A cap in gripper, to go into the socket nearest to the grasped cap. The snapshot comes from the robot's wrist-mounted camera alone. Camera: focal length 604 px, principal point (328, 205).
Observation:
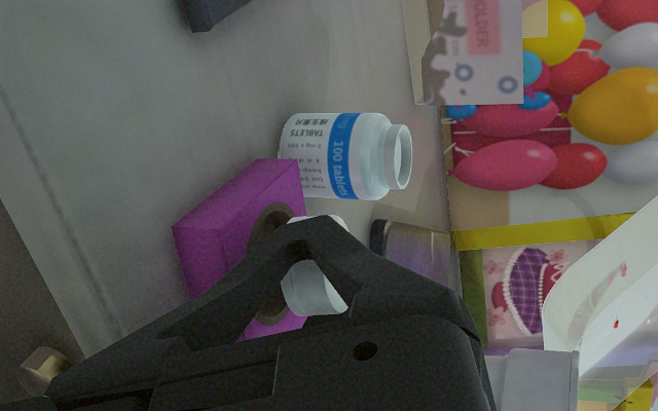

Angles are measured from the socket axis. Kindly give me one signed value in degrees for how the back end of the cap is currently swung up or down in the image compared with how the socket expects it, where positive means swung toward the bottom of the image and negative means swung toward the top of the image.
-8°
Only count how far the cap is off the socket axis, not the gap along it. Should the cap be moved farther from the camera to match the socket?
Yes
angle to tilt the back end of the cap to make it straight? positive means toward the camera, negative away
+2°
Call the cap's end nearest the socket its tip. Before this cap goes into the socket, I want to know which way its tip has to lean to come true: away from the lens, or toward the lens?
Away from the lens
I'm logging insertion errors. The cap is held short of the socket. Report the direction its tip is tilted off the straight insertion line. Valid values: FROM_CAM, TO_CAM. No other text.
TO_CAM
